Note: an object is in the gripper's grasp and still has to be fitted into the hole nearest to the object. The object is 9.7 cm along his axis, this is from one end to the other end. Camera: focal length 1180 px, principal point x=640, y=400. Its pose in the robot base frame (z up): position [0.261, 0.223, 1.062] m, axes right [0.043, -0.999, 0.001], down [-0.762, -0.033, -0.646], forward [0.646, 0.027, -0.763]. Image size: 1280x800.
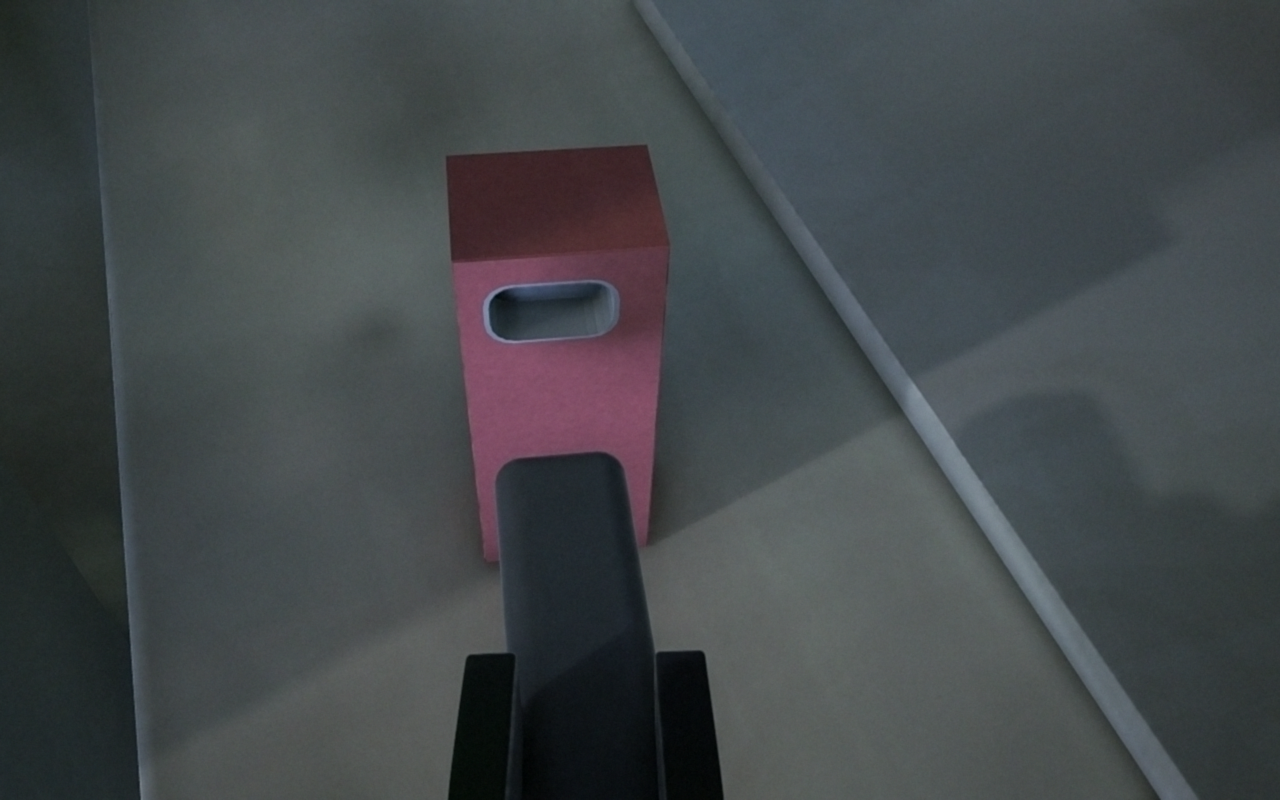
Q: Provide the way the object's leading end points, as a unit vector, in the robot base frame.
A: [0.98, 0.18, -0.01]

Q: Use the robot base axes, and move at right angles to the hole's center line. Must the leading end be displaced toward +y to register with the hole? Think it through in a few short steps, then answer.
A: Move to the right ≈ 2.4 mm, along [0.18, -0.98, 0.03]
Move further from the camera ≈ -7.0 mm, along [0.00, -0.03, -1.00]
y: 2.4 × -0.98 + -7.0 × -0.03 = -2.1 mm
Answer: no

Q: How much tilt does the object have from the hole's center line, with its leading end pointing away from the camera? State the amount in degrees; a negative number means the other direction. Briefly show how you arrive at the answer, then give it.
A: If it were straight, the object would be seen about 53° from end-on
It's seen about 52° from end-on
Its rear end leans 53 - 52 = 1° nearer to the camera, so its leading end points further from the camera
Answer: 1

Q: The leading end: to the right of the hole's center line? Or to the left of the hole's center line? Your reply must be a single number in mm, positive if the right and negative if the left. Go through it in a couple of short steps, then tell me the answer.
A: Leading end at x=558, y=467, hole at x=552, y=312
Gap along the axis ≈ 33.2 mm
Pushed straight in, it lands at x=542, y=337
Its miss has a component of 12.2 px to the left
Scale that way ≈ 4.99 px/mm
Offset = 12.2 / 4.99 = 2.4 mm
Answer: -2.4

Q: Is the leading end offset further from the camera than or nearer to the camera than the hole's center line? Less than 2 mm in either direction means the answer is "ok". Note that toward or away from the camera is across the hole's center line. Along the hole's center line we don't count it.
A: further

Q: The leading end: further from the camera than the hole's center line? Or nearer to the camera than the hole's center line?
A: further

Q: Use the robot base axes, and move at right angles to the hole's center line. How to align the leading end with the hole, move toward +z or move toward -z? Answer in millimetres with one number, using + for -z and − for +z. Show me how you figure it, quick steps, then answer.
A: Move to the right ≈ 2.4 mm, along [0.18, -0.98, 0.03]
Move further from the camera ≈ -7.0 mm, along [0.00, -0.03, -1.00]
z: 2.4 × 0.03 + -7.0 × -1.0 = 7.1 mm
Answer: -7.1

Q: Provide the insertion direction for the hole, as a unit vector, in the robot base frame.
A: [0.98, 0.18, 0.00]

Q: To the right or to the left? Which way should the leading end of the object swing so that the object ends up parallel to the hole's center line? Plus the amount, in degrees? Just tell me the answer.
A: 0°

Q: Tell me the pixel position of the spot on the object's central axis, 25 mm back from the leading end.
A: x=571, y=581

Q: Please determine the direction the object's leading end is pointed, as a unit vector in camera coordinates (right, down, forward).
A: [-0.14, -0.75, 0.65]

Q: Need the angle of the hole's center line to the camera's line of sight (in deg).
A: 45°

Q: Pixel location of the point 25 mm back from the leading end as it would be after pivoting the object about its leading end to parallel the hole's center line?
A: x=571, y=582
